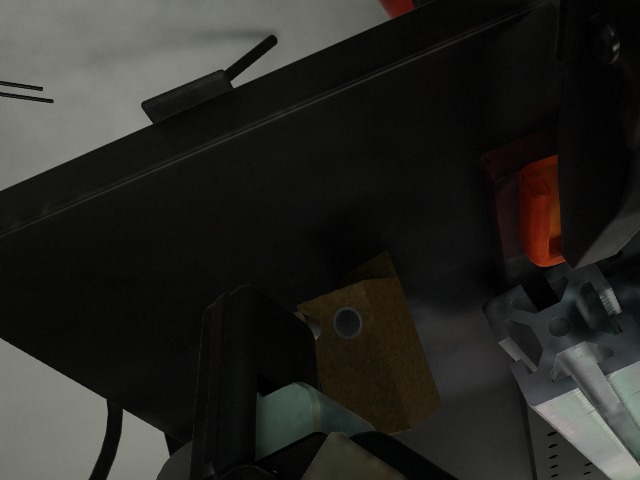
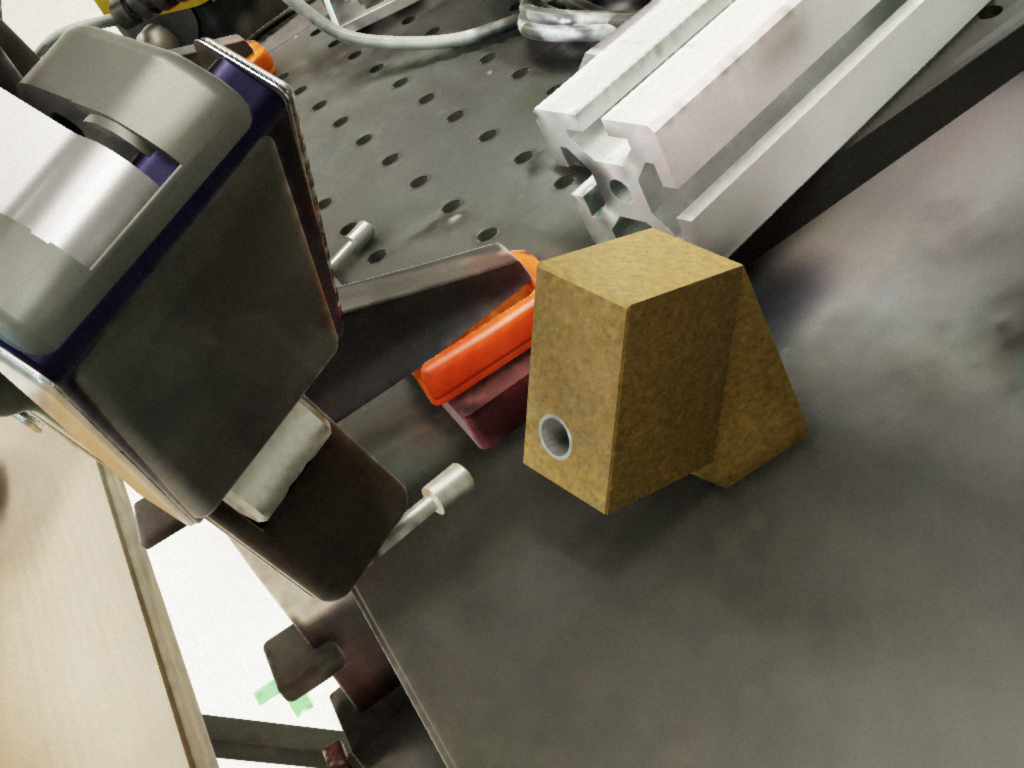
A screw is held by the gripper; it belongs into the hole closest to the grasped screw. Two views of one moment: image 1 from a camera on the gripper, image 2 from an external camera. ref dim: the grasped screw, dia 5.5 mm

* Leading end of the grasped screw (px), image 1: (312, 330)
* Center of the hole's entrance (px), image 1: (347, 322)
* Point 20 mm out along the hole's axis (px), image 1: (312, 331)
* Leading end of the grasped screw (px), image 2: (464, 475)
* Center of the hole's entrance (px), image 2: (555, 437)
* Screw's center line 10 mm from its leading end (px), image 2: (420, 511)
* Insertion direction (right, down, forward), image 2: [0.74, -0.28, 0.61]
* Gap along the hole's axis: 0.0208 m
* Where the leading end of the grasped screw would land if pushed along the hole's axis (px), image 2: (553, 437)
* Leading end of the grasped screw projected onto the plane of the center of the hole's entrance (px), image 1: (348, 321)
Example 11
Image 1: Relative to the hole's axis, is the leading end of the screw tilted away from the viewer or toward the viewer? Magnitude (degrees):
2.4° toward
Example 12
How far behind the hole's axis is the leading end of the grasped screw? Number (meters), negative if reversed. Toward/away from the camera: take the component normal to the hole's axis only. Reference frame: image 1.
-0.0003
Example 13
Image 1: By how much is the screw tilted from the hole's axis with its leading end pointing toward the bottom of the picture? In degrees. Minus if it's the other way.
19.8
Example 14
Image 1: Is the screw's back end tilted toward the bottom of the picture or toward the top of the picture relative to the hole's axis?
Up
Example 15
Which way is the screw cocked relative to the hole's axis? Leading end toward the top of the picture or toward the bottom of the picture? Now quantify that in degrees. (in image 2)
15.4° up
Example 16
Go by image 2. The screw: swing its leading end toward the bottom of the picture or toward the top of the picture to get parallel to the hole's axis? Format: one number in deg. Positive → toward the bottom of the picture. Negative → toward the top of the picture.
15.4
